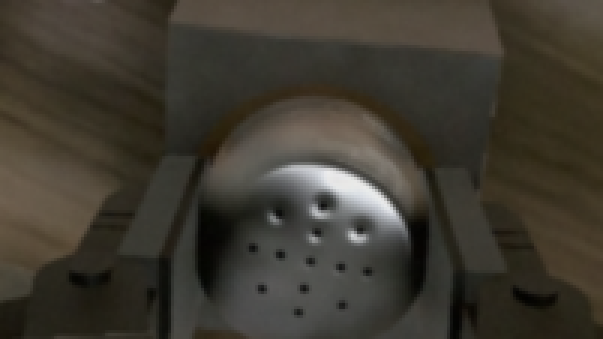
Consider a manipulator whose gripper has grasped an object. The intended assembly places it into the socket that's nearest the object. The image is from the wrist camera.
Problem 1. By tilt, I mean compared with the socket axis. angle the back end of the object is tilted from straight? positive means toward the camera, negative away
+9.7°
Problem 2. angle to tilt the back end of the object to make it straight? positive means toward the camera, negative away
-9.7°
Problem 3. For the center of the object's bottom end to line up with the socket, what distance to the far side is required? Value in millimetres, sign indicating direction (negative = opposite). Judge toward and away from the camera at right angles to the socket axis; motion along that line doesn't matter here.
3.7
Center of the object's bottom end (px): (314, 197)
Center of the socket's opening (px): (315, 196)
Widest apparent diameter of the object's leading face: 213 px
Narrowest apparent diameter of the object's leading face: 198 px
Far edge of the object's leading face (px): (306, 294)
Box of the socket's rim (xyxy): [208, 101, 423, 284]
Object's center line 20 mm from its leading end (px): (310, 259)
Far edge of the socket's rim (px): (308, 284)
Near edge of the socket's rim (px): (323, 101)
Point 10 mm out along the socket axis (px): (312, 233)
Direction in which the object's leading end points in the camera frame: [0.02, -0.20, 0.98]
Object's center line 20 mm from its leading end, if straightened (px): (307, 280)
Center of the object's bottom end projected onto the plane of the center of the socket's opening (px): (316, 177)
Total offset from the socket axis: 3.7 mm
